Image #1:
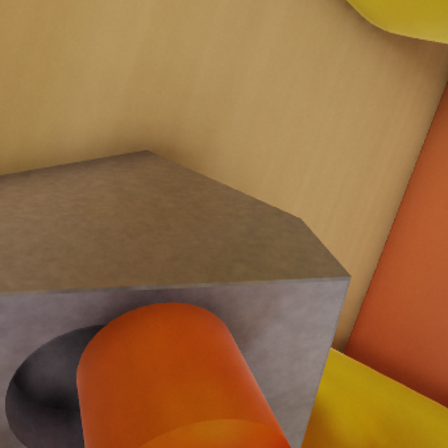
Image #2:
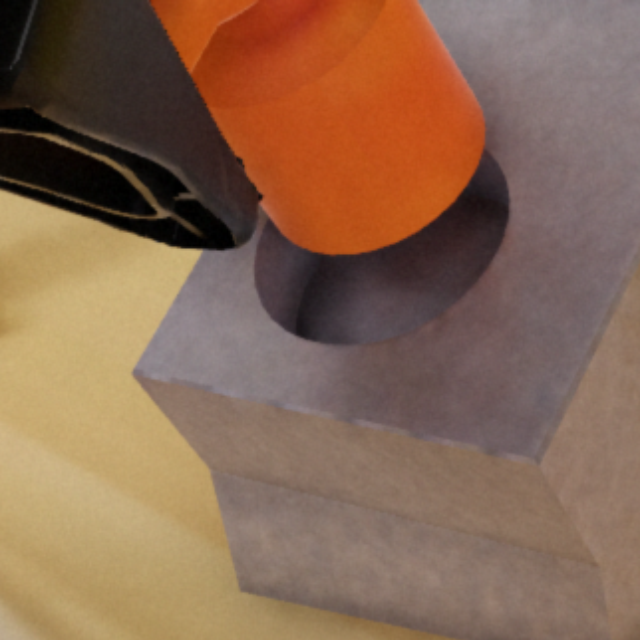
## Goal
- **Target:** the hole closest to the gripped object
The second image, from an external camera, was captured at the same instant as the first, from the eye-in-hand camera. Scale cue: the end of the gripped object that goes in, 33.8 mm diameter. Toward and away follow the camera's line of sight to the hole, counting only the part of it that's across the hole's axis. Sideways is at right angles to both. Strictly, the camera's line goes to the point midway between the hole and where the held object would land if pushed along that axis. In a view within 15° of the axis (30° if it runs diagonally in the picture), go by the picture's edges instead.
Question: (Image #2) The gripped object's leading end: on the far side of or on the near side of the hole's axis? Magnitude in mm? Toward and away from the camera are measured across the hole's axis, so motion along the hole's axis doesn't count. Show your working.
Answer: Image #2: leading end at (373, 159), hole at (379, 234)
Image #1: leading end at (157, 367), hole at (98, 397)
Let g be the gap along the axis, d the offset away from image #2's camera, and s the offset to the right in image #2
s ≈ 4.6 mm
In image #2 it looks 9.2 mm out along the axis: 0.72 g + 0.7 d - 0.01 s = 9.2
In image #1 it looks -3.0 mm out along the axis: 0.73 g - 0.44 d + 0.52 s = -3.0
Solving: g = 0.4 mm, d = 12.8 mm
=> Far side, 12.8 mm
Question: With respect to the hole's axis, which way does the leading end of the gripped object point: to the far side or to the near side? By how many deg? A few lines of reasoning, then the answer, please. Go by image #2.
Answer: If it were straight, the gripped object would be seen about 47° from end-on
It's seen about 47° from end-on
Its rear end leans 47 - 47 = 0°
=> 0 deg
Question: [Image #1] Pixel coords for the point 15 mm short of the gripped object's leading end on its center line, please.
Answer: (175, 426)
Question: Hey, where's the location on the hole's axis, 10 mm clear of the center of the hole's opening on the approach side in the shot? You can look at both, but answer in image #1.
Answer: (104, 437)
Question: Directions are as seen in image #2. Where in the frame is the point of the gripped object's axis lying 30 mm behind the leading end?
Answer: (285, 11)
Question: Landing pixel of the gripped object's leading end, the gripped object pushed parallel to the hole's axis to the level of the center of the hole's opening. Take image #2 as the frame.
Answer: (374, 161)
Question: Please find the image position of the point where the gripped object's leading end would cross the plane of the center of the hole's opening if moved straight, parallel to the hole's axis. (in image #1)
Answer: (157, 366)
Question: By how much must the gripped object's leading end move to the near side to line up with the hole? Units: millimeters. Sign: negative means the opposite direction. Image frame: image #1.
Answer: -3.9
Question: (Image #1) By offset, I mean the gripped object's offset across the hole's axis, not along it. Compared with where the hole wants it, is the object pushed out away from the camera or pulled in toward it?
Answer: Pulled in
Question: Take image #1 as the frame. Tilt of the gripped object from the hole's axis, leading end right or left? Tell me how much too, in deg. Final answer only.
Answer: 0 deg
